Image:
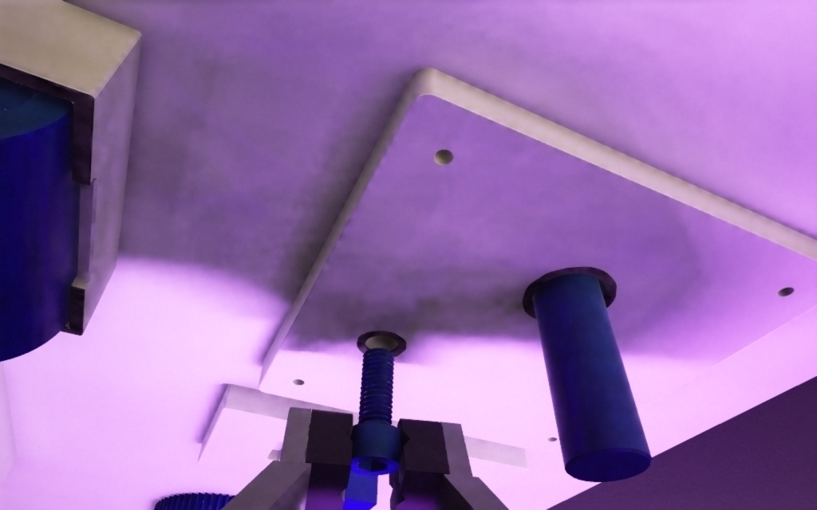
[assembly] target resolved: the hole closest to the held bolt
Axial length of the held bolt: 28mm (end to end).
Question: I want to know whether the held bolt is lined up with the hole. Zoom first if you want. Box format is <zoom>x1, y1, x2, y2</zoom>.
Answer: <zoom>280, 290, 460, 470</zoom>
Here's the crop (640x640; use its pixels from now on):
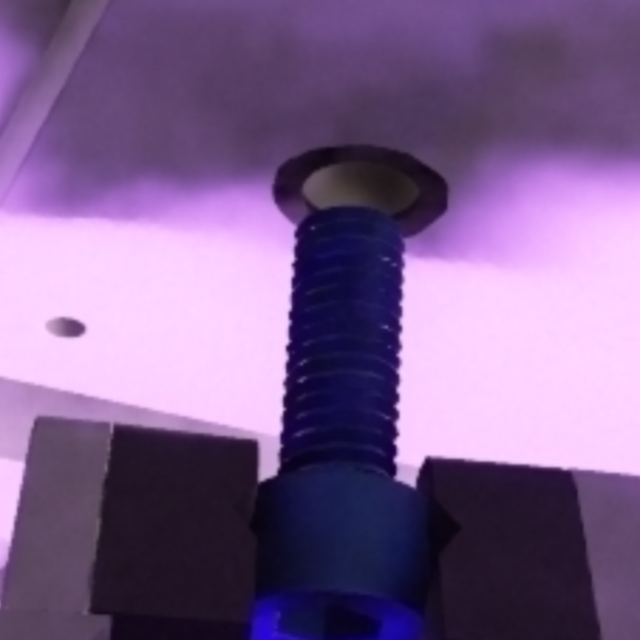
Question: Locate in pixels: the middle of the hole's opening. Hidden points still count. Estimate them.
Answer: (360, 195)
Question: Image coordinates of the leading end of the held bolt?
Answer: (350, 233)
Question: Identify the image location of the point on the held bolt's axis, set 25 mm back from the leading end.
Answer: (331, 579)
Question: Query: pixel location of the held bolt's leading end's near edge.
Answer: (351, 205)
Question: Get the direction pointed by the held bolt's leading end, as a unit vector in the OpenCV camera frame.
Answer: [0.01, -0.76, 0.65]
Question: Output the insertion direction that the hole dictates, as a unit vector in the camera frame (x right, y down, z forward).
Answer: [0.01, -0.74, 0.68]
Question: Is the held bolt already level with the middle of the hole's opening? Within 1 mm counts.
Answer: No
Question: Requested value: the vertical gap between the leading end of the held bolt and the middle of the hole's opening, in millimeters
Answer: 4.3 mm
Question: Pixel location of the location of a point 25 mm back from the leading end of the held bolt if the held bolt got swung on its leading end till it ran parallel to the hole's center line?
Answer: (333, 573)
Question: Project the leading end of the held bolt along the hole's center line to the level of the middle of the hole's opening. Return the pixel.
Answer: (352, 183)
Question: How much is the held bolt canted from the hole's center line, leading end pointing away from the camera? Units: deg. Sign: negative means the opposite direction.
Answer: -2.4
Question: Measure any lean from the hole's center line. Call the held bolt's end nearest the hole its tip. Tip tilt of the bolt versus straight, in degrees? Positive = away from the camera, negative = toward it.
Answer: -2.4°
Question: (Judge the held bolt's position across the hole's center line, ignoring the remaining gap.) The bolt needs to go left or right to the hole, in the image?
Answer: Right
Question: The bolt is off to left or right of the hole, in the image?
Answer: Left
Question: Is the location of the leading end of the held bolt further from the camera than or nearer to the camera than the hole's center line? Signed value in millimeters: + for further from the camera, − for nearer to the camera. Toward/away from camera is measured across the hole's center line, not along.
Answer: -1.5
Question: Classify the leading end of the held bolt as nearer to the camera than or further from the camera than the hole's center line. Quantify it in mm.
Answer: Nearer, 1.5 mm
